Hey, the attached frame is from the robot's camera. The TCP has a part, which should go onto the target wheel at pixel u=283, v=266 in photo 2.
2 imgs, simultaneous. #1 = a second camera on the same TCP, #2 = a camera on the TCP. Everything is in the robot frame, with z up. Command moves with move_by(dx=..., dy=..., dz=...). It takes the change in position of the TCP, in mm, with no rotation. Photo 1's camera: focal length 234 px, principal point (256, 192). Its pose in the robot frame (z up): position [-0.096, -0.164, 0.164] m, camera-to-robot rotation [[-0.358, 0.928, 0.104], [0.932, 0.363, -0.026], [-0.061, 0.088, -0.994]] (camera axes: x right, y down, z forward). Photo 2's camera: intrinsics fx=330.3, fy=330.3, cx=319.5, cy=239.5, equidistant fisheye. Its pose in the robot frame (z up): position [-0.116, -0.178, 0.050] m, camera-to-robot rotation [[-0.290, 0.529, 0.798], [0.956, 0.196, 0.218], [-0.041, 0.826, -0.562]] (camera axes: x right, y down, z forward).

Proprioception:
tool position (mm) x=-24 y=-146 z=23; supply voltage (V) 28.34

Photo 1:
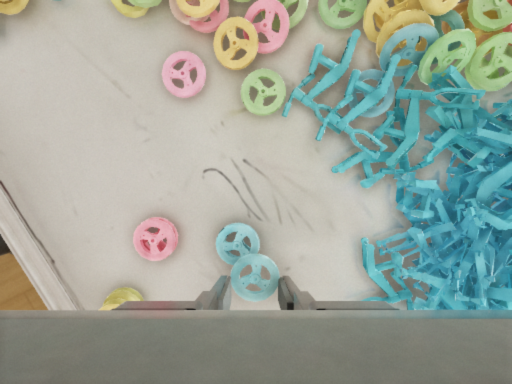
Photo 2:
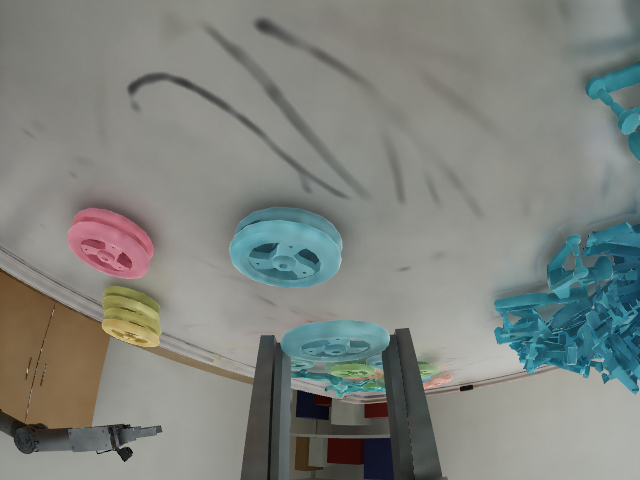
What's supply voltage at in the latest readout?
28.34 V
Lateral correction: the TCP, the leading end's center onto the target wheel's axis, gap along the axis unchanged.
move_by(dx=-9, dy=-18, dz=0)
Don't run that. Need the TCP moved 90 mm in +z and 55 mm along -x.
move_by(dx=-55, dy=0, dz=90)
